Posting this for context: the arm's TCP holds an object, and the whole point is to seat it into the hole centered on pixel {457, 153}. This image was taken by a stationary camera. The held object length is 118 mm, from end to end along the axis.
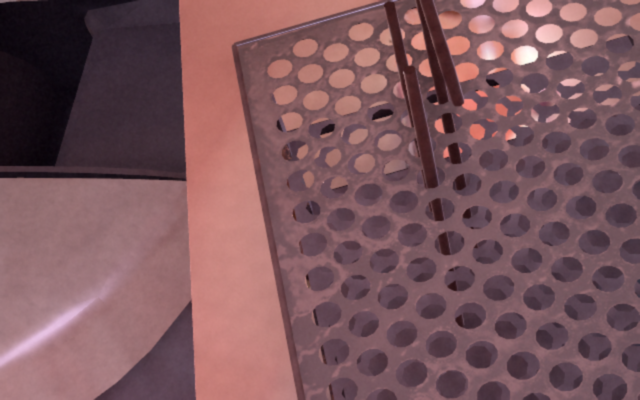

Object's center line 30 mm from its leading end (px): [435, 26]
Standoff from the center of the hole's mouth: 24 mm
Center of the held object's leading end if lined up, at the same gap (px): [446, 95]
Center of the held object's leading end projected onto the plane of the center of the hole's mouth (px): [469, 159]

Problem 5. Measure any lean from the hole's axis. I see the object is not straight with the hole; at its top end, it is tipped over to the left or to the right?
It is tipped to the left.

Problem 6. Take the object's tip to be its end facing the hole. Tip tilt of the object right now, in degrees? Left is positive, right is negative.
-4.1°
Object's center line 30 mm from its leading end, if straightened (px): [443, 20]
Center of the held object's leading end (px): [458, 101]
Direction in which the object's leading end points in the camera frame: [0.28, 0.55, 0.79]
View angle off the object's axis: 40.1°

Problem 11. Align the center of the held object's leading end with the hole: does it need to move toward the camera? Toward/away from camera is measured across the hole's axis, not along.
No

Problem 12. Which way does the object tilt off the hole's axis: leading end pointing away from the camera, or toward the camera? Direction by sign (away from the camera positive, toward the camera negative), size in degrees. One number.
3.1
